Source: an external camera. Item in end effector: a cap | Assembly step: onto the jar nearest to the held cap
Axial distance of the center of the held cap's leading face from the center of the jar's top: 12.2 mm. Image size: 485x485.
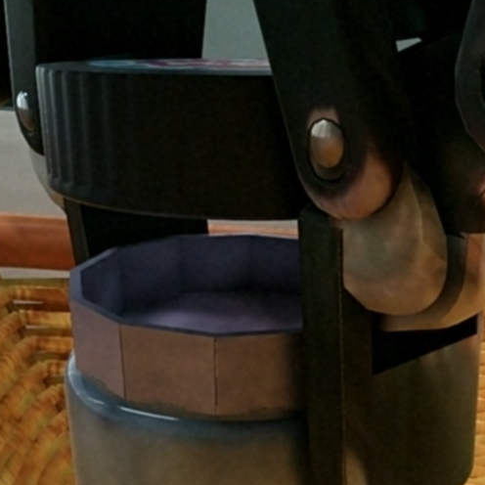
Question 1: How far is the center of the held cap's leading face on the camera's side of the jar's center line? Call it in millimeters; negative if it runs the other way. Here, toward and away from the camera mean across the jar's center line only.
-1.2

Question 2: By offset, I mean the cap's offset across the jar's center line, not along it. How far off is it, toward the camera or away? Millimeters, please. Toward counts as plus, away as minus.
-1.2 mm

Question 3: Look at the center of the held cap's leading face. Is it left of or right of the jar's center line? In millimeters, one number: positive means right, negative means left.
2.2

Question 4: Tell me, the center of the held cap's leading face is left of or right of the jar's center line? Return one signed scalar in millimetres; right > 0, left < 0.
2.2

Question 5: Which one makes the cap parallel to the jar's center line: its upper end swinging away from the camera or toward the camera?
Toward

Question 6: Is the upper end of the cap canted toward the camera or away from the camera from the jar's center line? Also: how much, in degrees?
Away, 2°
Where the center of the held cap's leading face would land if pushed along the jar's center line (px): (251, 271)
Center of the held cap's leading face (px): (252, 179)
